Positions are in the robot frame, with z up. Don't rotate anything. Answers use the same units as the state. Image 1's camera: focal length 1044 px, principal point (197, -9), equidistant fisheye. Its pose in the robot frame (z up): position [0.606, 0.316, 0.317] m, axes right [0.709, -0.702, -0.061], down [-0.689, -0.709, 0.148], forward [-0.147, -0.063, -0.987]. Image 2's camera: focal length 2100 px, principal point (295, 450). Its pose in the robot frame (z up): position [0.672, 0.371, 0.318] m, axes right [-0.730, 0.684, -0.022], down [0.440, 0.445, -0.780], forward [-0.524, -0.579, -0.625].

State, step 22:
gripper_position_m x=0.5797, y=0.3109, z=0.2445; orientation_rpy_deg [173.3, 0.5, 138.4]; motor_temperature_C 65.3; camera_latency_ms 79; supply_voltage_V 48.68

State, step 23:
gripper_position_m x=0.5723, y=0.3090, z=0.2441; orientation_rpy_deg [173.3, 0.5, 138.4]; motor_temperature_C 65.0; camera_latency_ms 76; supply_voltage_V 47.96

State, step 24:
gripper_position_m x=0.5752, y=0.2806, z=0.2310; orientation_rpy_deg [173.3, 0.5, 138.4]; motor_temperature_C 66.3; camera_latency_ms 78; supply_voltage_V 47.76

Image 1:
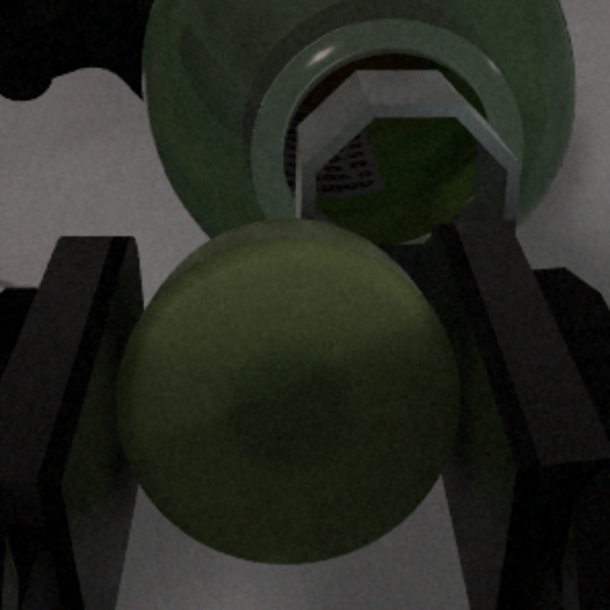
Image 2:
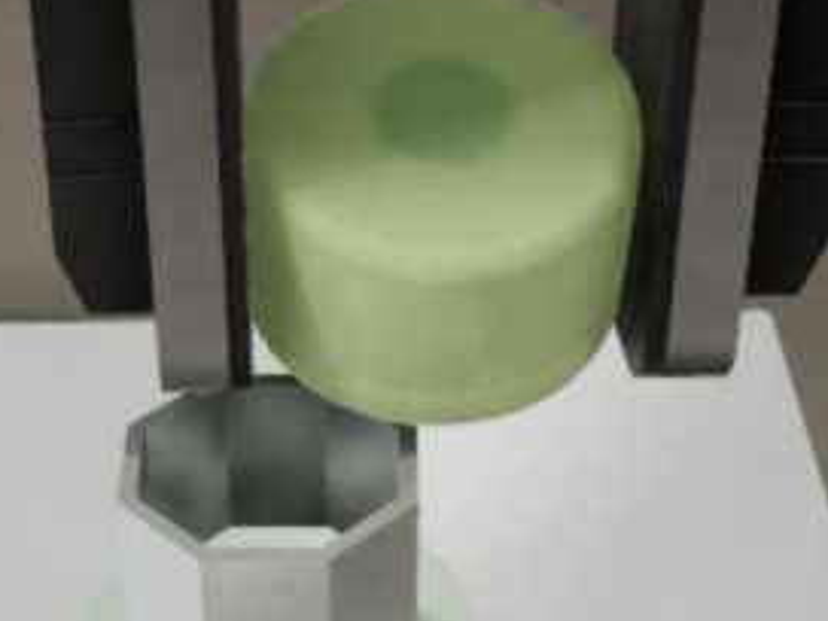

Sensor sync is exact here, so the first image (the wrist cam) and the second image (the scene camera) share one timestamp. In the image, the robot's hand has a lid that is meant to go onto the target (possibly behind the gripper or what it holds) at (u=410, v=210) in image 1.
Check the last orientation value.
[173.3, 0.5, 138.4]

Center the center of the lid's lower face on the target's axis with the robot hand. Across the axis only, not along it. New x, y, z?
x=0.5933, y=0.2815, z=0.2310

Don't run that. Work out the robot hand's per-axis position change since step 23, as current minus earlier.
x=0.0029, y=-0.0284, z=-0.0131
